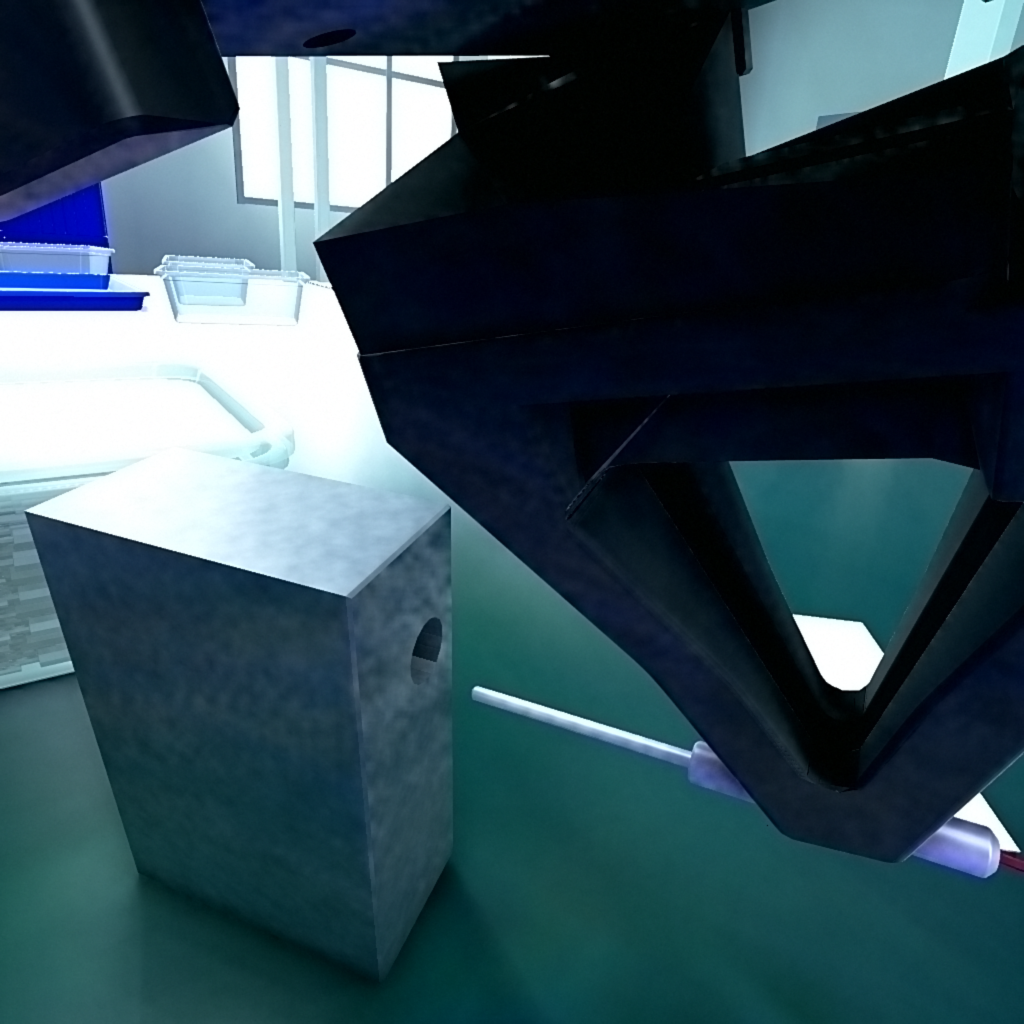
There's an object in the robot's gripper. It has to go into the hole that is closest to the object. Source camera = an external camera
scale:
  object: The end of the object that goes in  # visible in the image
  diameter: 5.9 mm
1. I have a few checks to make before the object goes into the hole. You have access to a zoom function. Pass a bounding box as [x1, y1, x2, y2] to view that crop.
[300, 510, 660, 870]
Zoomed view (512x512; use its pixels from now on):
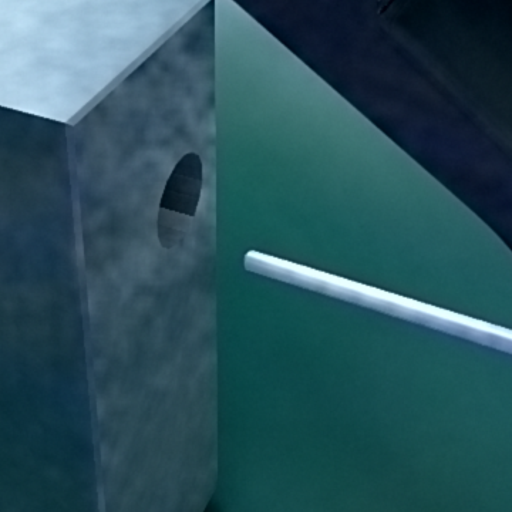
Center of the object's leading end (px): (246,259)
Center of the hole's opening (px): (180,200)
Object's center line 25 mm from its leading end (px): (450,323)
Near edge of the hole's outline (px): (162,193)
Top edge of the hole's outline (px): (195,152)
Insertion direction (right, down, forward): [-0.93, -0.19, 0.31]
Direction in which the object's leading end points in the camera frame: [-0.89, -0.16, 0.44]
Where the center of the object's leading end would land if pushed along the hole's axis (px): (171,237)
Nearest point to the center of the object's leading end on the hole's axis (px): (255,221)

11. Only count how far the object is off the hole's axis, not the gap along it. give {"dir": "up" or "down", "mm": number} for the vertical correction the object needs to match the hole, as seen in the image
{"dir": "up", "mm": 4}

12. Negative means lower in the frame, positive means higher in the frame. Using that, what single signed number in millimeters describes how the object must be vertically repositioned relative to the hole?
+4 mm

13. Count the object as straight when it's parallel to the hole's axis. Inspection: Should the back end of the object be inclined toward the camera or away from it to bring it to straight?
The back end should be inclined 7.9° away from the camera.

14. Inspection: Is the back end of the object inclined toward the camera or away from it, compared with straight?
The back end is inclined 7.9° toward the camera.
